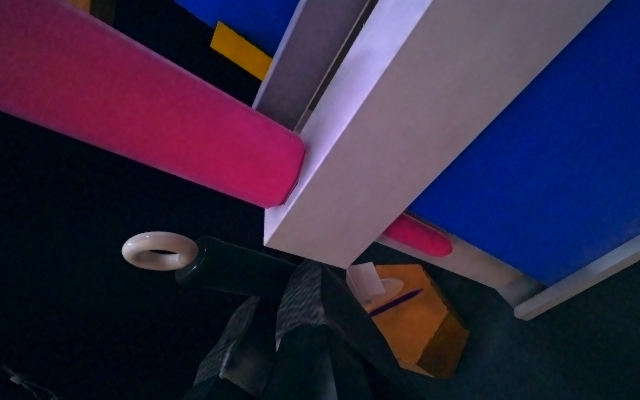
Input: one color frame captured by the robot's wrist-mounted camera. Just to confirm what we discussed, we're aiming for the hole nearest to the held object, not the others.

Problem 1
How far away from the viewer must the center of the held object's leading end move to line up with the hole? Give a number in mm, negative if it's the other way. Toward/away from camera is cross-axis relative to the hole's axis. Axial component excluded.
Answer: +3.1
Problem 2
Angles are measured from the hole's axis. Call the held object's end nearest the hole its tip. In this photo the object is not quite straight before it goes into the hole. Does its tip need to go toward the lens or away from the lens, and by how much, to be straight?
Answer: Toward the lens, 15°
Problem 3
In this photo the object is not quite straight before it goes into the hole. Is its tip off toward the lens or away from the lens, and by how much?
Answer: Away from the lens, 15°
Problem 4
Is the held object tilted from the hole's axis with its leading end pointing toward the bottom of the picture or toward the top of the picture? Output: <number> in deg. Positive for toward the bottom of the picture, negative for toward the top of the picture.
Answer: -9
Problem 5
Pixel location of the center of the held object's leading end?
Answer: [380, 304]
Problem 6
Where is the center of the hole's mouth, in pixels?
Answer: [391, 304]
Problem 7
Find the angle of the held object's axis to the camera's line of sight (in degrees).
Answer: 22°
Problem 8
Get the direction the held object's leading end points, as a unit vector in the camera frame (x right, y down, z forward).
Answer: [0.58, 0.43, 0.69]
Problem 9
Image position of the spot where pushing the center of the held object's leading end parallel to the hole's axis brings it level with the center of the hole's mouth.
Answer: [391, 313]
